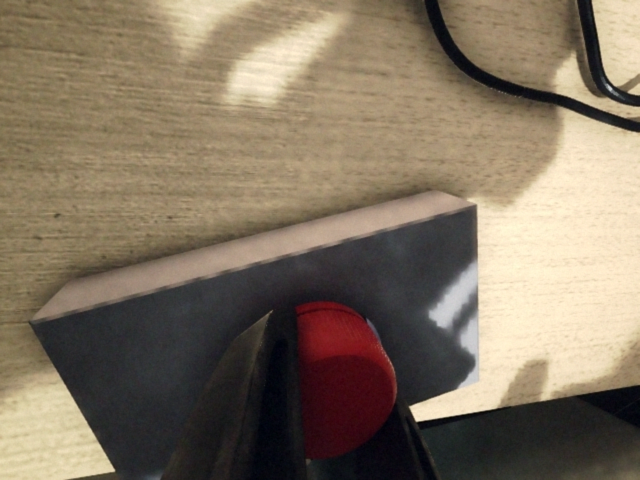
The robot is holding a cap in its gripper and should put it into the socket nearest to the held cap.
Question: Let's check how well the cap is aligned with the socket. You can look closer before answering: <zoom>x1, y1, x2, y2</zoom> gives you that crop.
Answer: <zoom>130, 160, 450, 480</zoom>
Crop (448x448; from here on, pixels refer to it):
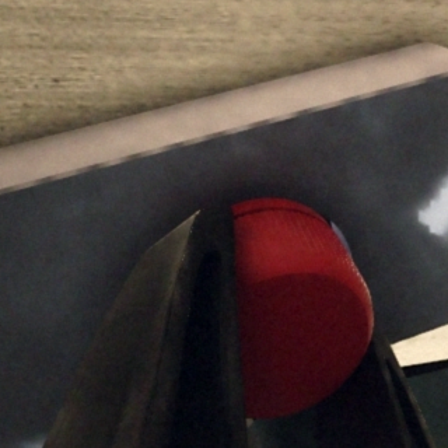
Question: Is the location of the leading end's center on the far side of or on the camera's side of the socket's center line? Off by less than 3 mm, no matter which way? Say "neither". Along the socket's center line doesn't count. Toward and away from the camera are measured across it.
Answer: camera's side
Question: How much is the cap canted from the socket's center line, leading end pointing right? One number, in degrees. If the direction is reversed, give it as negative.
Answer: -0.2
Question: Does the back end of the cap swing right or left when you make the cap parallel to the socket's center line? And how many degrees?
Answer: left, 0.2°
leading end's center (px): [258, 275]
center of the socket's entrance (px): [262, 288]
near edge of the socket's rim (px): [234, 209]
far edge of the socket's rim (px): [286, 355]
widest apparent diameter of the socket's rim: 196 px
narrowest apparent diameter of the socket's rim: 154 px
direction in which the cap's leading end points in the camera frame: [-0.24, -0.31, 0.92]
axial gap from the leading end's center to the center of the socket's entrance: 4 mm
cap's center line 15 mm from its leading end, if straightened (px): [281, 339]
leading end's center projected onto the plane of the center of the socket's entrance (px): [254, 263]
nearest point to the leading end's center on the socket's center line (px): [267, 301]
